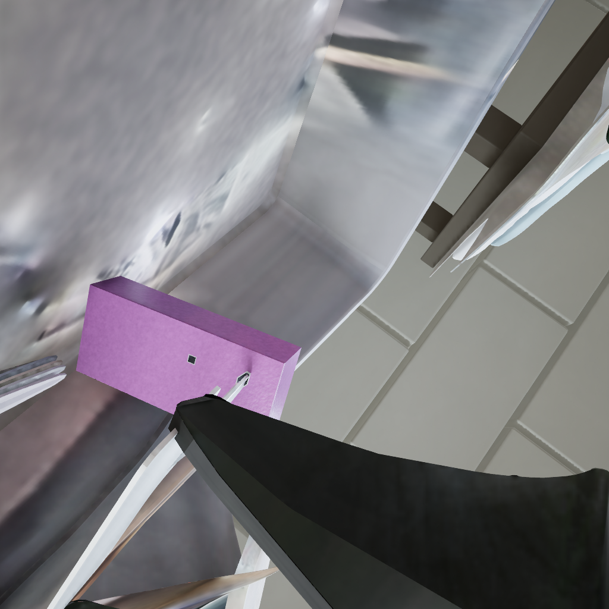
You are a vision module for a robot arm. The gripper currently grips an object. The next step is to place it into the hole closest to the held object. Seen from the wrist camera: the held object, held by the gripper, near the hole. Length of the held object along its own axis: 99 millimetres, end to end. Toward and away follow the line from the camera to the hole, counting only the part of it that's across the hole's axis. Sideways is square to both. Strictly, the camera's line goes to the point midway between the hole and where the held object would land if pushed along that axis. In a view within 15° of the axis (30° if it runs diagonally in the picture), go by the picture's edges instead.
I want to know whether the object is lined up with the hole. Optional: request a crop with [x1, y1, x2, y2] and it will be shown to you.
[180, 340, 280, 440]
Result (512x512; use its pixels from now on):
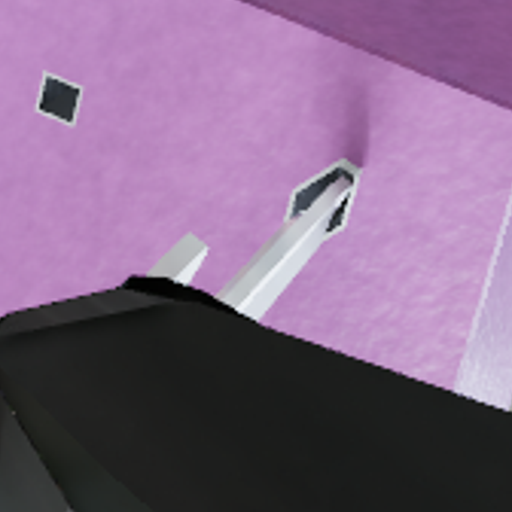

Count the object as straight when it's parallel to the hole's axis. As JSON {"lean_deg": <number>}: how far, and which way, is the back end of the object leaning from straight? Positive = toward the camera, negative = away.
{"lean_deg": 3}

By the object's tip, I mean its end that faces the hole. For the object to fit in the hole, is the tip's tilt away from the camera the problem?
Yes

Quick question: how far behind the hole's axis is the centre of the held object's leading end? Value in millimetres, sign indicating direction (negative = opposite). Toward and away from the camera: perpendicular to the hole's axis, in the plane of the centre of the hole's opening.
-3

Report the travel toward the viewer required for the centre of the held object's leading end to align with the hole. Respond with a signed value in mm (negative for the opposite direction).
-3

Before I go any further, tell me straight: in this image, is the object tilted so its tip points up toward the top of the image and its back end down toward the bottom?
Yes

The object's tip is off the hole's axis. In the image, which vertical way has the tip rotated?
Up
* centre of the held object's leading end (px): (340, 190)
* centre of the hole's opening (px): (318, 208)
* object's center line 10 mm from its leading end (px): (291, 246)
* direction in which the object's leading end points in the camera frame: [0.23, -0.24, 0.94]
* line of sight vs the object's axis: 29 degrees

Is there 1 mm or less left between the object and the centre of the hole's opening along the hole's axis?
yes
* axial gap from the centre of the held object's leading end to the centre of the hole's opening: 0 mm
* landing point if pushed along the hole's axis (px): (342, 188)
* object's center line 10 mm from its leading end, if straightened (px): (279, 242)
